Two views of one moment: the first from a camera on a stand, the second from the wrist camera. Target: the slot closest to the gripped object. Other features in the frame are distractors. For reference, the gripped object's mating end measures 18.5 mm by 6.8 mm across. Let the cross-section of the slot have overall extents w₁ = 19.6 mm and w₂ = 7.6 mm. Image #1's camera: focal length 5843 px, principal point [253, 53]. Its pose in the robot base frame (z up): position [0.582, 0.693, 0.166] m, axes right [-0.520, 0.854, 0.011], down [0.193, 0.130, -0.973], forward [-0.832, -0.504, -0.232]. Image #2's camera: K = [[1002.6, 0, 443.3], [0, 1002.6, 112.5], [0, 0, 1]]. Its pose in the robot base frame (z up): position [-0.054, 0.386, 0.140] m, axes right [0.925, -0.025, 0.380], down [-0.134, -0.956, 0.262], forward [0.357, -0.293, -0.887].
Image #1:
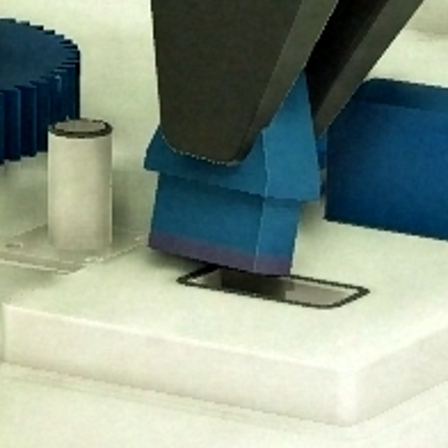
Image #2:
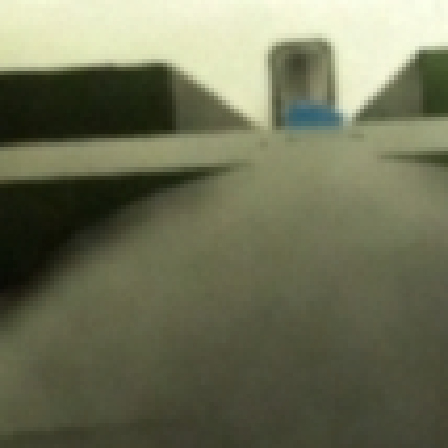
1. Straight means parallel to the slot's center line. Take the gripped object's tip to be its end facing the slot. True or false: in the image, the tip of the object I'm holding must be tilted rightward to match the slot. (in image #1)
True
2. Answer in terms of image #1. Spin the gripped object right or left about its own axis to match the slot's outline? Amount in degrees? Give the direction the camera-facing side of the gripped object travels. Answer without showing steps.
right, 12 degrees
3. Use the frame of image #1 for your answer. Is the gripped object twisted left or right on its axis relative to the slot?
left
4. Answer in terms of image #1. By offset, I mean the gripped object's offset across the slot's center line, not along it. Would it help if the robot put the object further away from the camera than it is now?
No
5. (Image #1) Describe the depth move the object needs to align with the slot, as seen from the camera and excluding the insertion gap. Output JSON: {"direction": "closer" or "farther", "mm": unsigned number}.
{"direction": "closer", "mm": 4.7}
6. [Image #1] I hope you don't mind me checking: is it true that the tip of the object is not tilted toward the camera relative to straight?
No
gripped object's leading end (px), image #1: [218, 262]
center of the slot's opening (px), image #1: [272, 285]
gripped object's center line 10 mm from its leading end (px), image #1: [231, 181]
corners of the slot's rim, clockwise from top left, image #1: [189, 280], [221, 266], [356, 290], [325, 304]
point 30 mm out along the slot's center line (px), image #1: [275, 46]
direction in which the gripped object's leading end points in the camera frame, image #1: [-0.16, 0.99, 0.03]
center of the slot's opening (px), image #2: [304, 104]
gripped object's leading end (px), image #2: [306, 151]
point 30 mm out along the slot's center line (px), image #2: [354, 155]
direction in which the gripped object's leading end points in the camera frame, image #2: [-0.14, -0.26, 0.95]
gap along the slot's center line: 1.6 mm
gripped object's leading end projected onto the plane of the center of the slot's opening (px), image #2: [304, 148]
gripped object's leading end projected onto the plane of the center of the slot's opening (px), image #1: [218, 274]
